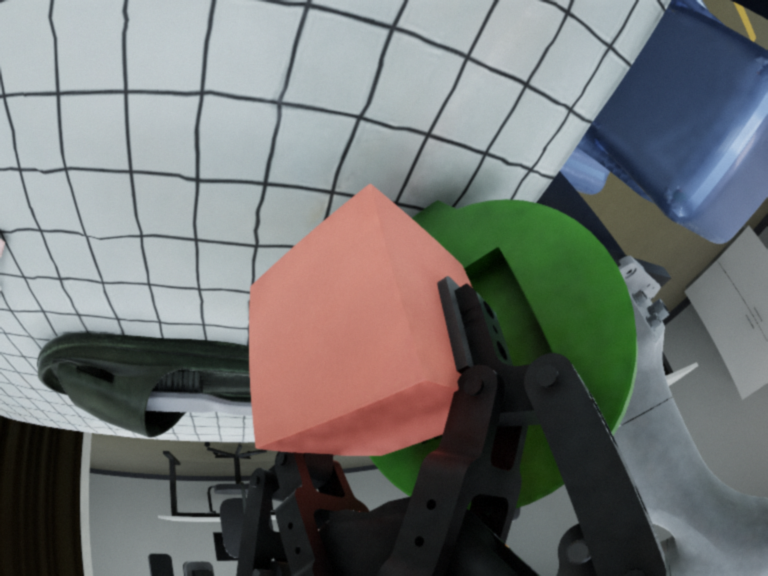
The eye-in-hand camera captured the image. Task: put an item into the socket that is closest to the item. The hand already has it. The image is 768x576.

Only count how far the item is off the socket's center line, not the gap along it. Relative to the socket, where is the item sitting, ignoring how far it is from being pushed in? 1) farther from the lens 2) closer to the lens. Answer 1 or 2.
1

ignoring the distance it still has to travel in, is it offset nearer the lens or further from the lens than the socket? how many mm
further from the lens, 7.9 mm

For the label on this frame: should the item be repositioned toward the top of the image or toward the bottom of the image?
Top

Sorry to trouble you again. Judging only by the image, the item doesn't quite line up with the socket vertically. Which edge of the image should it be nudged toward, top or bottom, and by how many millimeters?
Top, 13.8 mm

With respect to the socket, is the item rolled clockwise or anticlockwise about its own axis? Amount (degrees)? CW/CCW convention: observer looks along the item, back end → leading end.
clockwise, 1 deg

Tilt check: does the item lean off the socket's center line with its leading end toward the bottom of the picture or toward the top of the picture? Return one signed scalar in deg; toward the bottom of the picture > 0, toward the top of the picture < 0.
1

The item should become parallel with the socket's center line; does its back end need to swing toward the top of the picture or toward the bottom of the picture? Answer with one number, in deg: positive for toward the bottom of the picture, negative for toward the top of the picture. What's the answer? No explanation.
1
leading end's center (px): (424, 361)
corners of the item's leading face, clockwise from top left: (357, 328), (464, 263), (518, 404), (382, 456)
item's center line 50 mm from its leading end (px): (347, 333)
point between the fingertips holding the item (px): (380, 339)
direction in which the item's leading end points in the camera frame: [0.62, 0.35, 0.70]
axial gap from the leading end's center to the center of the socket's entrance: 13.7 mm
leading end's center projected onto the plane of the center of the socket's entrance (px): (440, 366)
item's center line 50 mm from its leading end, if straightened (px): (344, 334)
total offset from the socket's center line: 15.9 mm
